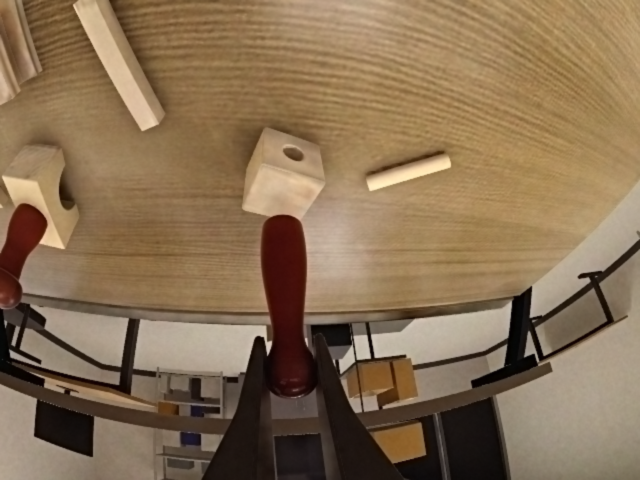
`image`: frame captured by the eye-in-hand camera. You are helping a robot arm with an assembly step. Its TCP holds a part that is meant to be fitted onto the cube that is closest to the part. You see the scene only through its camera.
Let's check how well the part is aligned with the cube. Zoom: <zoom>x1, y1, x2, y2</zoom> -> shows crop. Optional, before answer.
<zoom>70, 30, 400, 360</zoom>
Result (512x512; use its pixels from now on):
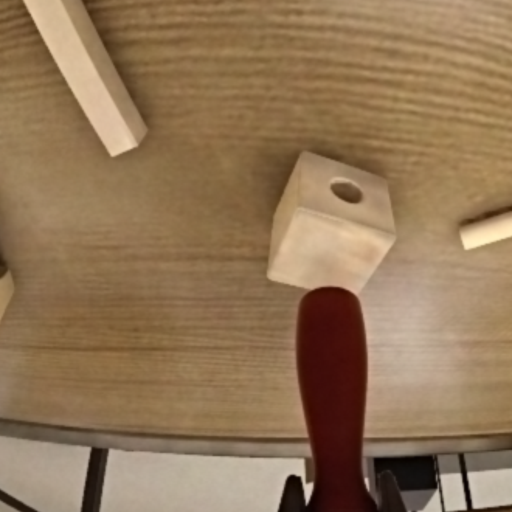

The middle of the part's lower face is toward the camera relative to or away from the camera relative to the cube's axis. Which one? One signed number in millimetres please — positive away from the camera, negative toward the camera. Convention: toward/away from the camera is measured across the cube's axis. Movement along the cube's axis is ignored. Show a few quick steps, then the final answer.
Leading end at (329, 305), cube at (329, 260)
Gap along the axis ≈ 10.5 mm
Pushed straight on, it lands at (329, 278)
Its miss has a component of 18.1 px away from the camera
Scale that way ≈ 2.38 px/mm
Offset = 18.1 / 2.38 = 7.6 mm
Answer: +7.6

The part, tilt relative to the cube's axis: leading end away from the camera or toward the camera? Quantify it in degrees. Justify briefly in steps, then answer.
If it were straight, the part would be seen about 51° from end-on
It's seen about 50° from end-on
Its rear end leans 51 - 50 = 1° toward the camera, so its leading end points away from the camera
Answer: 1° away

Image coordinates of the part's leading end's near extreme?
(329, 284)

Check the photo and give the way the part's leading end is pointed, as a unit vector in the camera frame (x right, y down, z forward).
[-0.10, -0.79, 0.60]

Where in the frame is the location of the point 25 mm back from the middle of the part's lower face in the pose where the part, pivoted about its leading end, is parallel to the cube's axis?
(331, 383)
